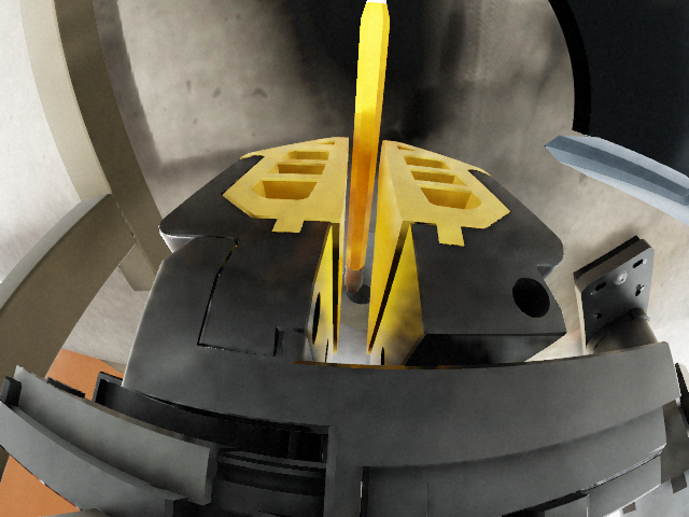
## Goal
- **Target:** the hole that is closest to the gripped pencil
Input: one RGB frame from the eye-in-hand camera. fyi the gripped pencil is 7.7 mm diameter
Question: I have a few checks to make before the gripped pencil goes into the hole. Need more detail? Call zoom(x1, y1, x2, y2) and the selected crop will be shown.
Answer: zoom(300, 230, 410, 340)
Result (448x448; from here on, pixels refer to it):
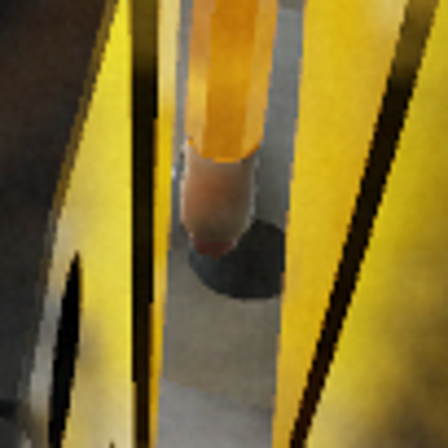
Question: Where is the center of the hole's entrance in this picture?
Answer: [244, 257]
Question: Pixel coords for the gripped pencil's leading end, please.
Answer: [213, 239]
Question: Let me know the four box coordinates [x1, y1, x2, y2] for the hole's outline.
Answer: [188, 216, 300, 300]
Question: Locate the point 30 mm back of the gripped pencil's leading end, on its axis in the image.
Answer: [233, 25]
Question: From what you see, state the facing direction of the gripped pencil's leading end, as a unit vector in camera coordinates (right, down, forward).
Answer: [-0.04, 0.74, 0.68]
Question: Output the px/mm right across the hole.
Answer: 9.2
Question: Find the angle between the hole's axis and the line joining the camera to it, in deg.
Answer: 44°
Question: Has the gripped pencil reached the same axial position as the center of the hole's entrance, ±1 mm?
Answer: yes
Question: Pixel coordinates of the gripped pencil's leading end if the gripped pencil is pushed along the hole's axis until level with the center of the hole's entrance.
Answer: [213, 241]
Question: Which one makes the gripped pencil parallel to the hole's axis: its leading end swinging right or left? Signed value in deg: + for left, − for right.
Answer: 3
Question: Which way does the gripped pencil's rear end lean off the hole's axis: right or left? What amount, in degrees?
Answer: left, 3°
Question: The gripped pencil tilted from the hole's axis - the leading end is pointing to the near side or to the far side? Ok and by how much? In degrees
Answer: far side, 3°
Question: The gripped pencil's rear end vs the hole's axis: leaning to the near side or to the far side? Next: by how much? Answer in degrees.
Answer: near side, 3°
